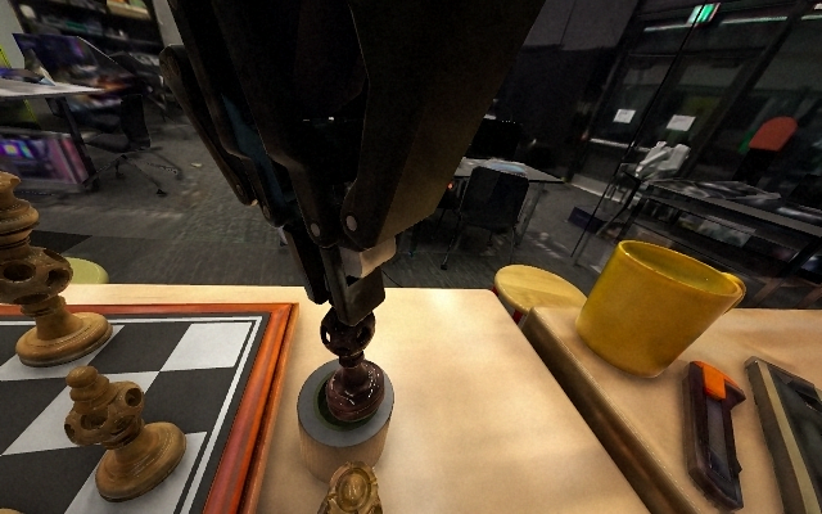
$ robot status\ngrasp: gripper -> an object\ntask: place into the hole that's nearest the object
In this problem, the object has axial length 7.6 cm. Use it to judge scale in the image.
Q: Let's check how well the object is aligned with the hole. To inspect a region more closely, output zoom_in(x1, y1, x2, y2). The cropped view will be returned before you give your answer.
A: zoom_in(310, 280, 470, 440)
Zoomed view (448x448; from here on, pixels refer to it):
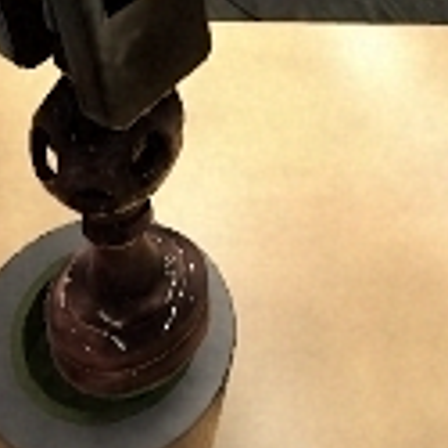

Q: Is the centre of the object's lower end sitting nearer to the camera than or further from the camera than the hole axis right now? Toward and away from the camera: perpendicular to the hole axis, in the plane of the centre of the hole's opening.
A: nearer

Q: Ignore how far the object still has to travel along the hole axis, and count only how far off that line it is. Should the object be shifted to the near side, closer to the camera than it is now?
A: No

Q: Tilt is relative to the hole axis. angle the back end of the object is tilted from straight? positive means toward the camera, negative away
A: -6°

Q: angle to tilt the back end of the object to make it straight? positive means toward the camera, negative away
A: +6°

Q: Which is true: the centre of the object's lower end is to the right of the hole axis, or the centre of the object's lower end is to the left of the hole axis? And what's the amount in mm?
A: right, 5 mm
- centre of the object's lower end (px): (131, 321)
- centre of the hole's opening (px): (106, 323)
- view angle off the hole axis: 32°
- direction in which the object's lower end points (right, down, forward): [0.01, 0.91, 0.43]
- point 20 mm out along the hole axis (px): (111, 258)
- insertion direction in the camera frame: [-0.16, 0.85, 0.50]
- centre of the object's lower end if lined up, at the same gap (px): (108, 305)
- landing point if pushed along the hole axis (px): (129, 338)
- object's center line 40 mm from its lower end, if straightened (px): (146, 176)
